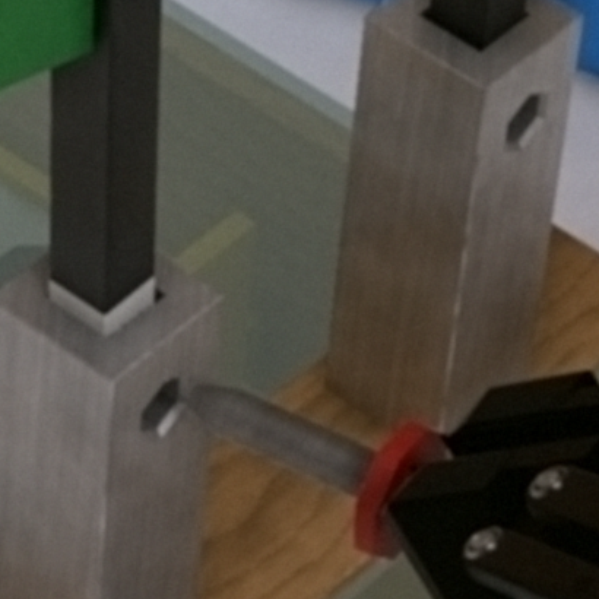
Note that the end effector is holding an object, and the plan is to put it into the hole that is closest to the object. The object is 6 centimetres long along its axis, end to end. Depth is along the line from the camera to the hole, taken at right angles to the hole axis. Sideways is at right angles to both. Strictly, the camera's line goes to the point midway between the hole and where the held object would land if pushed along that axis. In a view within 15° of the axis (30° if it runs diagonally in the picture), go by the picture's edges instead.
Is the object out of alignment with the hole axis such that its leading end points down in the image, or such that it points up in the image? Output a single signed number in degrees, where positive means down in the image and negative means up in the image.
9

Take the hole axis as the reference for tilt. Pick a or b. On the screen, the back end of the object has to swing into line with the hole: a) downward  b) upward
a

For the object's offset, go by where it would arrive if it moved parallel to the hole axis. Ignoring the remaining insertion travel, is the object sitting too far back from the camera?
No.

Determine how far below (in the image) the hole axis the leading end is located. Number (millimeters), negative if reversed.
-3.2

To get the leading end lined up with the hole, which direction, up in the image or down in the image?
down
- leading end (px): [193, 395]
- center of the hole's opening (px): [163, 408]
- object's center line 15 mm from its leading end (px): [301, 445]
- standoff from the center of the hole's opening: 4.7 mm
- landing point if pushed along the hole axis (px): [163, 375]
